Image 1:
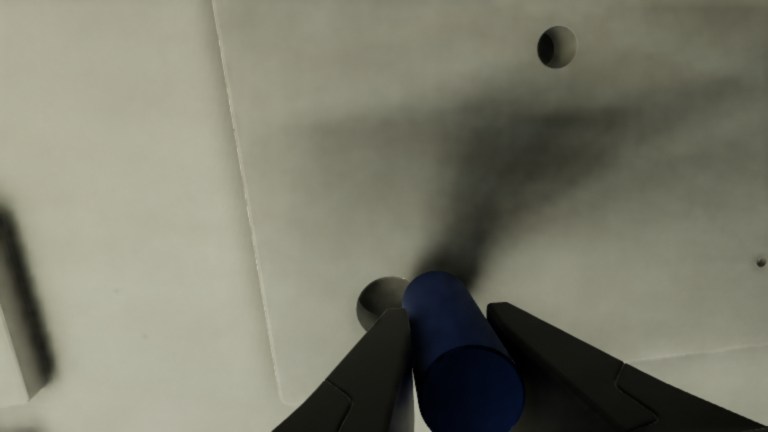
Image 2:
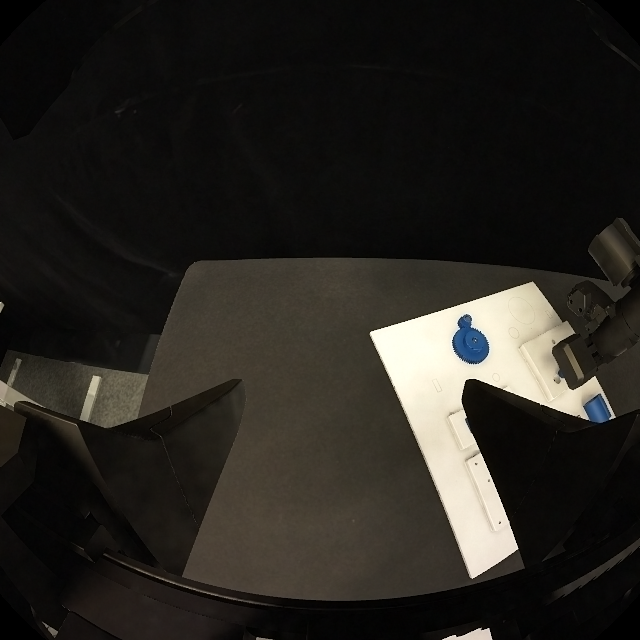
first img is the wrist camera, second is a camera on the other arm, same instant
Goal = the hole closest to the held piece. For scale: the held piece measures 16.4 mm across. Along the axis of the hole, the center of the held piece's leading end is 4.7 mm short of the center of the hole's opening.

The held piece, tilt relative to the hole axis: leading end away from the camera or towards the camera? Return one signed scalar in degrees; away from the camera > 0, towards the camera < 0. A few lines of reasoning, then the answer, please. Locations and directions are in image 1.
If it were straight, the held piece would be seen about 25° from end-on
It's seen about 18° from end-on
Its back end leans 25 - 18 = 7° towards the camera, so its leading end points away from the camera
Final answer: 7
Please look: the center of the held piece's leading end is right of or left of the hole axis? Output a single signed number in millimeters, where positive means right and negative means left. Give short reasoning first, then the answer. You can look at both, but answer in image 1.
Leading end at (435, 303), hole at (390, 308)
Gap along the axis ≈ 4.7 mm
Pushed straight in, it lands at (432, 295)
Its miss has a component of 44.1 px right
Scale that way ≈ 4.0 px/mm
Offset = 44.1 / 4.0 = 11.0 mm
Final answer: 11.0
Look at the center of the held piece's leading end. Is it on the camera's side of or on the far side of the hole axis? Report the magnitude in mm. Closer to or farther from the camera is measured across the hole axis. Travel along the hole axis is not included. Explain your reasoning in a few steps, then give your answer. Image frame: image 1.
Image 1: leading end at (435, 303), hole at (390, 308)
Image 2: leading end at (561, 374), hole at (557, 379)
Let g be the gap along the axis, d the offset away from image 1's camera, and s the offset to the right in image 1
s ≈ 11.0 mm
In image 1 it looks 0.9 mm out along the axis: 0.42 g + 0.9 d - 0.09 s = 0.9
In image 2 it looks 10.8 mm out along the axis: 0.74 g + 0.11 d + 0.66 s = 10.8
Solving: g = 4.8 mm, d = -0.1 mm
Final answer: camera's side, 0.1 mm
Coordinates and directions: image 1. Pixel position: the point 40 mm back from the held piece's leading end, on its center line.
(462, 373)
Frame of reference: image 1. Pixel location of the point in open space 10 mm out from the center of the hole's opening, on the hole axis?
(394, 326)
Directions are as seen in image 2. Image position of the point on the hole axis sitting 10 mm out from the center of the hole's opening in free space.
(560, 376)
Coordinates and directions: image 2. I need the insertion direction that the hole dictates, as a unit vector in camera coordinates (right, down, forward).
[0.02, 0.56, 0.83]
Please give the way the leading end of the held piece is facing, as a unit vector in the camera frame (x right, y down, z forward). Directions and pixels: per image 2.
[0.10, 0.65, 0.76]
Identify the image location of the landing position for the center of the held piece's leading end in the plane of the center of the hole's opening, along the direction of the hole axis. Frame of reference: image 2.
(559, 375)
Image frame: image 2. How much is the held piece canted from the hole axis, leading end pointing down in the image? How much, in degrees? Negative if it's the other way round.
7
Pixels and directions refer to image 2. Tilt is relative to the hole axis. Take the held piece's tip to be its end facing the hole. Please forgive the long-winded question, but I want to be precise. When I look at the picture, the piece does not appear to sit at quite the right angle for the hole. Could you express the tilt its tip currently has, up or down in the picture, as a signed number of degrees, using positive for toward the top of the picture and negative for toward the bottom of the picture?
-7°
